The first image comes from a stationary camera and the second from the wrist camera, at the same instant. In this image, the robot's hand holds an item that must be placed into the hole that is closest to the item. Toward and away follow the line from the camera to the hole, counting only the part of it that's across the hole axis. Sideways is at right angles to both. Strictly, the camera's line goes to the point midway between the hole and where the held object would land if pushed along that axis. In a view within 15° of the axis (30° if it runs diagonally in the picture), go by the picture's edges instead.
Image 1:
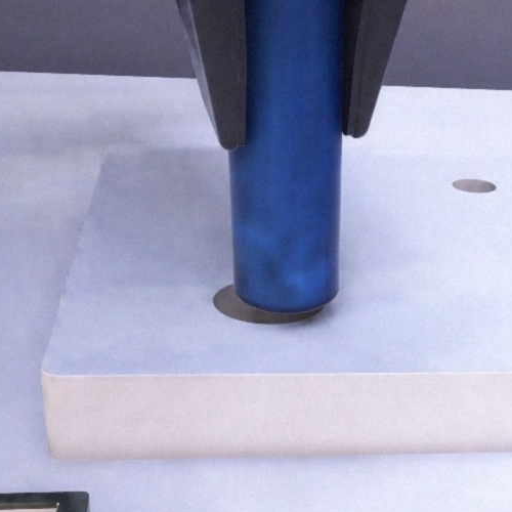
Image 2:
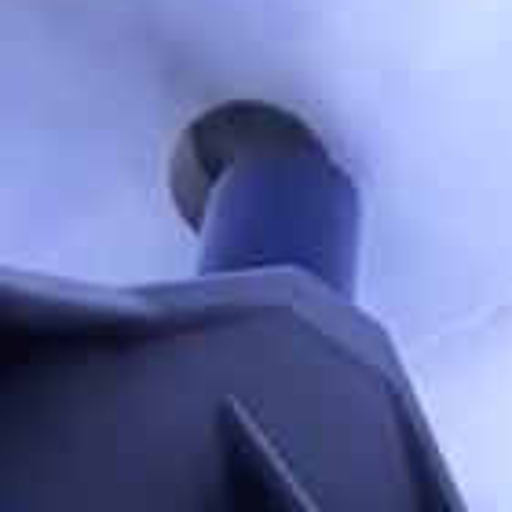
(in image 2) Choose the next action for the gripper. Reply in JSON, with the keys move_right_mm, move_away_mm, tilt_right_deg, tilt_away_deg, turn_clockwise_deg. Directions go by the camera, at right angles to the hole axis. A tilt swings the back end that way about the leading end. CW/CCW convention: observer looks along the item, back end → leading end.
{"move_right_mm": -4.7, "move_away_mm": -0.5, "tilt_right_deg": -5, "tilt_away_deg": -6, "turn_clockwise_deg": 0}
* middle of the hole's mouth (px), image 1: (269, 300)
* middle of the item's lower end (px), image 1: (286, 288)
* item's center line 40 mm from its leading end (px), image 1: (283, 28)
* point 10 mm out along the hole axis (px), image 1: (269, 239)
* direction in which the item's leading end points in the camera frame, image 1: [-0.07, 0.81, 0.59]
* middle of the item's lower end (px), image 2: (285, 213)
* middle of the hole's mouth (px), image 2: (249, 179)
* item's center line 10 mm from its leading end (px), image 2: (277, 263)
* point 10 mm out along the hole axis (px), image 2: (234, 215)
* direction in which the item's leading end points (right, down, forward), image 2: [0.00, -0.30, 0.95]
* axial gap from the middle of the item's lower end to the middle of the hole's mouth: 3.8 mm
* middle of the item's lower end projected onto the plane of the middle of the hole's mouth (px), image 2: (290, 200)
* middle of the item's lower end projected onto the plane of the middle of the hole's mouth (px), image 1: (286, 310)
